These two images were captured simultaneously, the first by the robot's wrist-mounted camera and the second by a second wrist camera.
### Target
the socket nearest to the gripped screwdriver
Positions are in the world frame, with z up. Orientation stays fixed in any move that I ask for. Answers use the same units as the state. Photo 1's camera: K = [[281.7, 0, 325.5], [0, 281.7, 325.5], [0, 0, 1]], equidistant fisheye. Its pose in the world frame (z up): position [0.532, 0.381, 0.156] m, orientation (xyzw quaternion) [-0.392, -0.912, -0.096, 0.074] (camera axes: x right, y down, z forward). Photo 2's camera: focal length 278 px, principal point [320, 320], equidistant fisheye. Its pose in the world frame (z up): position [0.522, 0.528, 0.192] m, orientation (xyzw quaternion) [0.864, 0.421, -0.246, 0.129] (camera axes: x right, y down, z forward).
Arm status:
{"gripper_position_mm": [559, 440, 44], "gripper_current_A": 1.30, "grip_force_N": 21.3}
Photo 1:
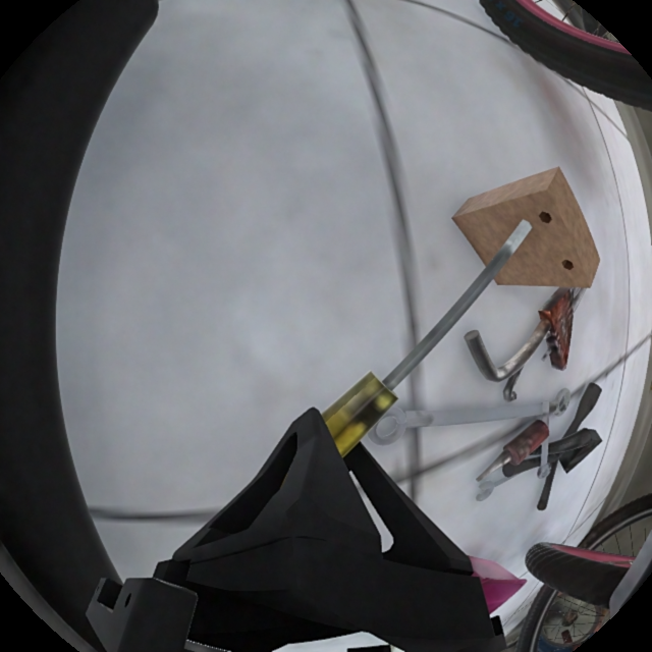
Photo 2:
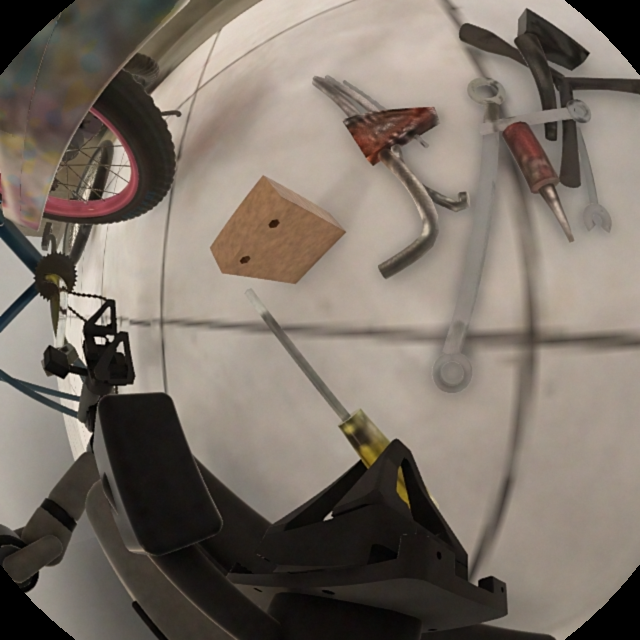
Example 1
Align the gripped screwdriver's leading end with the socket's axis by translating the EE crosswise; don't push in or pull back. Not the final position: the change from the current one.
[0, 9, -1]
